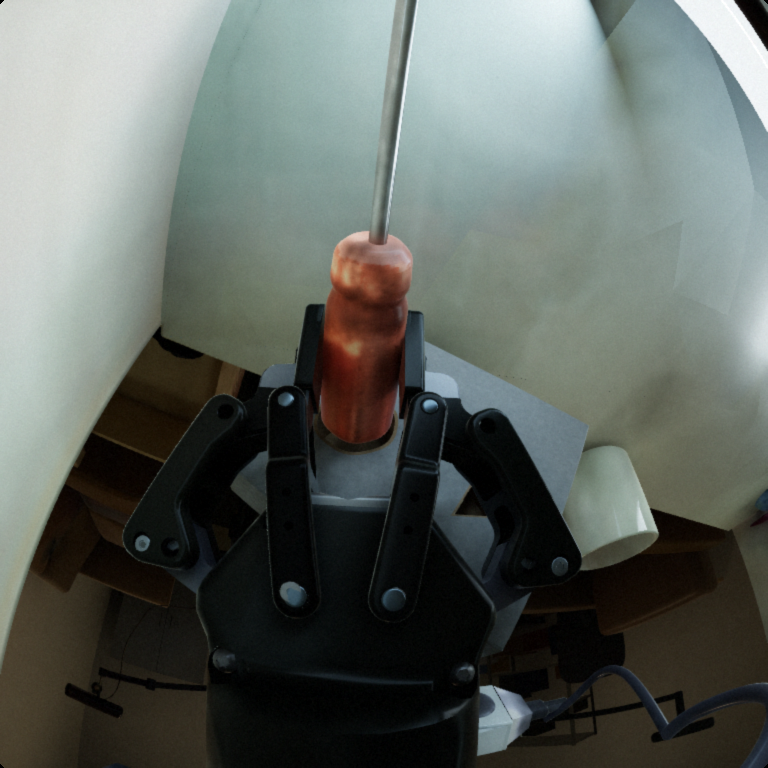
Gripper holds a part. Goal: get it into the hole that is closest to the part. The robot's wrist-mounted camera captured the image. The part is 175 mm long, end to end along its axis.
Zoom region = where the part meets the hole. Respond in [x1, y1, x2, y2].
[140, 120, 560, 540]
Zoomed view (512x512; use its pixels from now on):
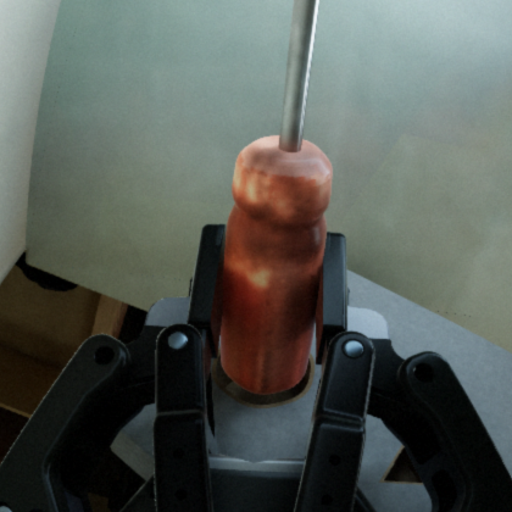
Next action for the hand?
It's lined up and straight, so push it straight in.
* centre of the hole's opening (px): [263, 366]
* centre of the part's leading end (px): [264, 364]
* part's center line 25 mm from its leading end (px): [268, 318]
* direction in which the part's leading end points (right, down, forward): [-0.11, 0.70, 0.70]
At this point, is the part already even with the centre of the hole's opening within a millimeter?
yes
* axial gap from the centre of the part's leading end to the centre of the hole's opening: 0.6 mm
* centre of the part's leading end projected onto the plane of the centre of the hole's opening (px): [264, 365]
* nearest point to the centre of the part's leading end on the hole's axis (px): [263, 365]
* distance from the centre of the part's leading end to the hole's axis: 0.4 mm
